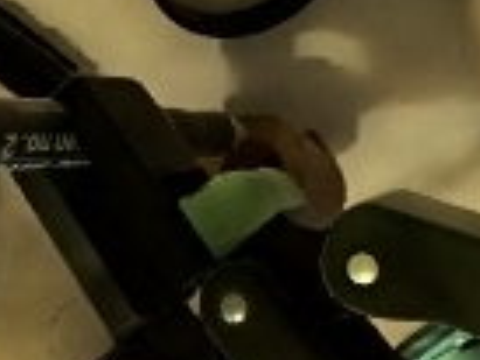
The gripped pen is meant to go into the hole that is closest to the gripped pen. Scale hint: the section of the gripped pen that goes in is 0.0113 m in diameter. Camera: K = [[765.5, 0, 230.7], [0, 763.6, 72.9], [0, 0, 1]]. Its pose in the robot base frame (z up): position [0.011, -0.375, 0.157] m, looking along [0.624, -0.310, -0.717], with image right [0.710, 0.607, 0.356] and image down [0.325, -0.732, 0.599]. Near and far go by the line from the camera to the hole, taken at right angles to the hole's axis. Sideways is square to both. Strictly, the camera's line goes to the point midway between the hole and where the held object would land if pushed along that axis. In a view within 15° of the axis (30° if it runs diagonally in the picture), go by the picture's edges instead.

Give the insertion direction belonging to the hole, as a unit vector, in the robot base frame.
[0.91, -0.25, -0.32]

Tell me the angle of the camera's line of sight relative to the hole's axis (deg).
24

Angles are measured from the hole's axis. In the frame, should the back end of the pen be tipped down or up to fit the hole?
up

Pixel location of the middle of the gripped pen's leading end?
(243,133)

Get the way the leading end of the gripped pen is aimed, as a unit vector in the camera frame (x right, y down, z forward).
[0.38, 0.07, 0.92]

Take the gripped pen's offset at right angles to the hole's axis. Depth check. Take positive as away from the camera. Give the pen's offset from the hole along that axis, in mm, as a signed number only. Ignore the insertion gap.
+5.4

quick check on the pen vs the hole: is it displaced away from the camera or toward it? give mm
away from the camera, 5.4 mm

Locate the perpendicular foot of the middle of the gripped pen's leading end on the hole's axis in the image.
(246,167)

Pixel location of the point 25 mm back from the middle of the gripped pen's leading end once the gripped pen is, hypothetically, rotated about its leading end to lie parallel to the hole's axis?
(203,110)

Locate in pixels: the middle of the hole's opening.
(250,169)

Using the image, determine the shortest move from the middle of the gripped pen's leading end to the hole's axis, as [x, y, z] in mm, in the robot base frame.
[1.3, -4.8, 7.6]

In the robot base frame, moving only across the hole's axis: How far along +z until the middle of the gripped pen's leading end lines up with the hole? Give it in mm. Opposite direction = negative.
+7.6

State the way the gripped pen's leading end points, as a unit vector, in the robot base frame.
[0.87, -0.10, -0.48]

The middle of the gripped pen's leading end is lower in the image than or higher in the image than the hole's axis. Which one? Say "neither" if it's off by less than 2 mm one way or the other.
Higher

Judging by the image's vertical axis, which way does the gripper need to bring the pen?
Down

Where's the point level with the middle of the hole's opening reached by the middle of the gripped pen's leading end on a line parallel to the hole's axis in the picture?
(247,136)

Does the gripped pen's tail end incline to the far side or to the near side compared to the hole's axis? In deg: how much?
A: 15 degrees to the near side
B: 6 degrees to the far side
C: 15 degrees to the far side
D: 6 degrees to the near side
D
